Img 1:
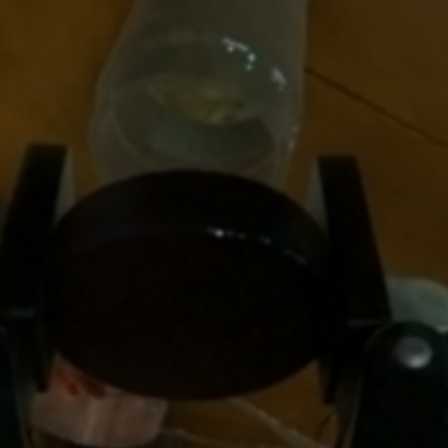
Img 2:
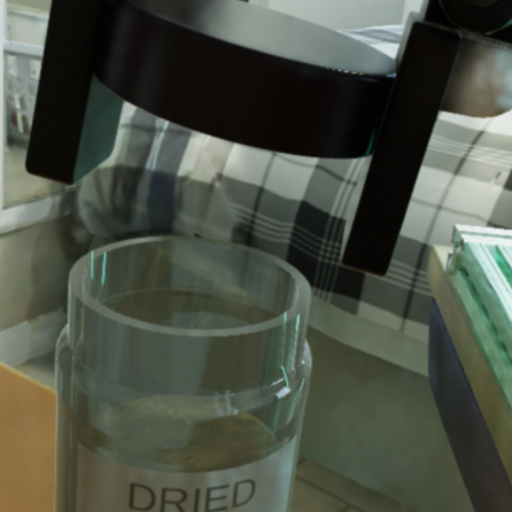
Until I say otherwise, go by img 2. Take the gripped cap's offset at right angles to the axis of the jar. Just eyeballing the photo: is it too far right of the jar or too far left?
It's too far right.
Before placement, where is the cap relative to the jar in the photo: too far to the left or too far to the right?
It's too far to the right.
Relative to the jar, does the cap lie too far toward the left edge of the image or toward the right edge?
It lies too far toward the right edge.
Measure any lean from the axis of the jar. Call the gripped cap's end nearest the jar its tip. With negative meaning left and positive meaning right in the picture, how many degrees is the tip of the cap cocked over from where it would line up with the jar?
-8°
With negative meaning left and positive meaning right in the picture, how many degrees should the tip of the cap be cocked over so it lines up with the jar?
8°
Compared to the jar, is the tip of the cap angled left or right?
Left.
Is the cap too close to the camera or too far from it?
Too far
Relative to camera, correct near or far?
Near
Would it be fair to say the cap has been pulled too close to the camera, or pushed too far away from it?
pushed
